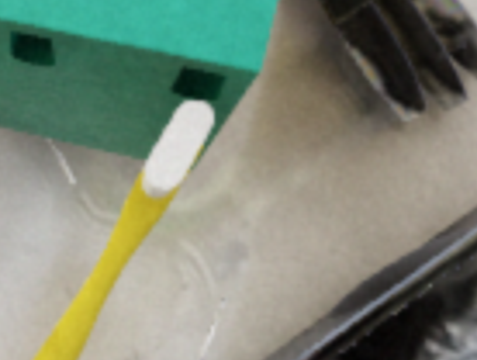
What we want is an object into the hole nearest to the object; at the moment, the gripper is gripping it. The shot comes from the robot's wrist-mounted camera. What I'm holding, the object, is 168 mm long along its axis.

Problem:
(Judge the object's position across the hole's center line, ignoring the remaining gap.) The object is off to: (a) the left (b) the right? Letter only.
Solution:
b
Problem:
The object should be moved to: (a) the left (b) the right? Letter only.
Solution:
a
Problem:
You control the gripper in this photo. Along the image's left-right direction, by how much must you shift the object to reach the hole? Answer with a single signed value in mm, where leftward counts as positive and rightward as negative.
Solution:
+1.9 mm
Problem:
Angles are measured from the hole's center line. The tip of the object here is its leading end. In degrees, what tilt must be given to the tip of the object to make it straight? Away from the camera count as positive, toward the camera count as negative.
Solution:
-9°
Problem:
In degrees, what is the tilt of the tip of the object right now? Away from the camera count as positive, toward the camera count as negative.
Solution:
+9°
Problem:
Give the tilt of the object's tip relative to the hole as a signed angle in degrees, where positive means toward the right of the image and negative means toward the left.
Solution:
+14°
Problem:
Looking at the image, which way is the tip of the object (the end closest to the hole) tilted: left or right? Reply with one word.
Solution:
right
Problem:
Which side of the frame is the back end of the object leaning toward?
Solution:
Left
